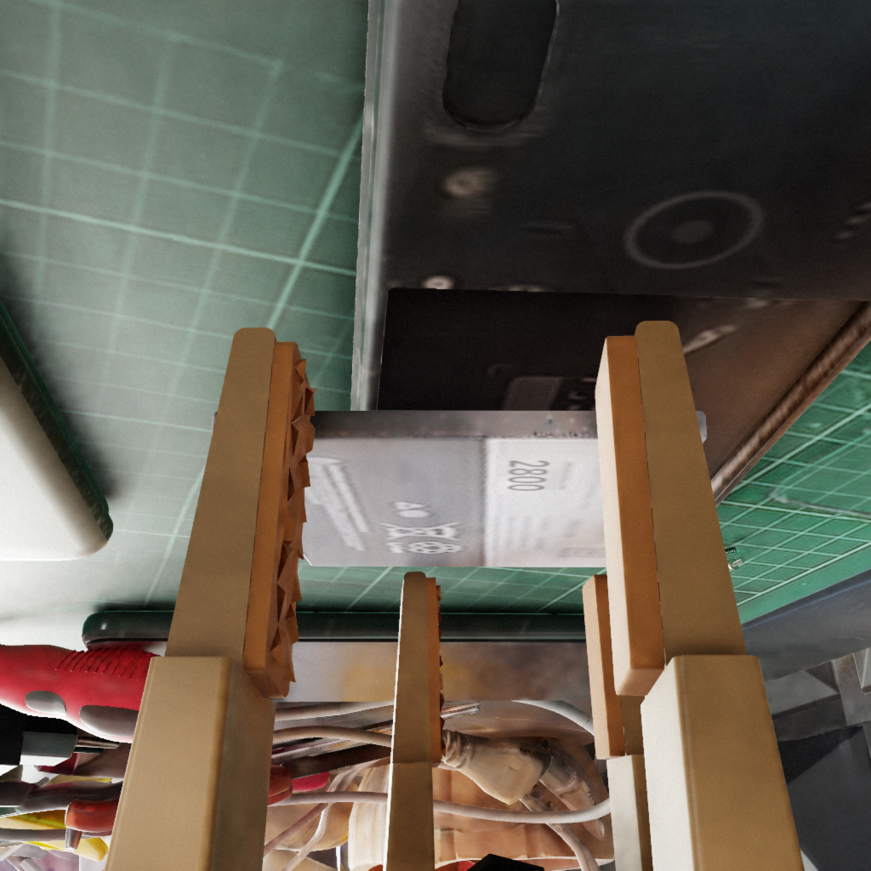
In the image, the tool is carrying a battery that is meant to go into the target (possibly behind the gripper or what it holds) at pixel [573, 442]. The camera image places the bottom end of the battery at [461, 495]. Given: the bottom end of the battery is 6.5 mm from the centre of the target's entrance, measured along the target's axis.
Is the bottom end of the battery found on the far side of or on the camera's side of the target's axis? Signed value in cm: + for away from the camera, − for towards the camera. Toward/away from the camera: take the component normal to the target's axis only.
+0.23
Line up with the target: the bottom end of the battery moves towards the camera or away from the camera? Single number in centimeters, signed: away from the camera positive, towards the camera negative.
-0.23
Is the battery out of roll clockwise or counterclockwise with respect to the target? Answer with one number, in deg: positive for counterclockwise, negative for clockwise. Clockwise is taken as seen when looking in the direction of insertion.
+8
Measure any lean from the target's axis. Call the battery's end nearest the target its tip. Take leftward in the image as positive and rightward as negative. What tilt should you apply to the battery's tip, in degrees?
4°
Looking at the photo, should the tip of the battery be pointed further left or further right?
It should be pointed further left.
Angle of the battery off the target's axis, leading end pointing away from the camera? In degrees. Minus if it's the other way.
-7
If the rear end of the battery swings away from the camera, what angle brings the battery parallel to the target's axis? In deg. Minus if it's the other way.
-7
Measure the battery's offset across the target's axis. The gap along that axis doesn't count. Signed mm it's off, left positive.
18.0 mm
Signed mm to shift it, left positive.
-18.0 mm
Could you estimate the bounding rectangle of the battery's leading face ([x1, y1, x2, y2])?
[210, 407, 706, 550]
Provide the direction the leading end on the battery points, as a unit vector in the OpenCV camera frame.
[0.02, -0.95, 0.33]
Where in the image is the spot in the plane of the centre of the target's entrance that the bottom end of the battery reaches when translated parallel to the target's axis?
[459, 457]
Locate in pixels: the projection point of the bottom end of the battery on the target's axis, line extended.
[577, 480]
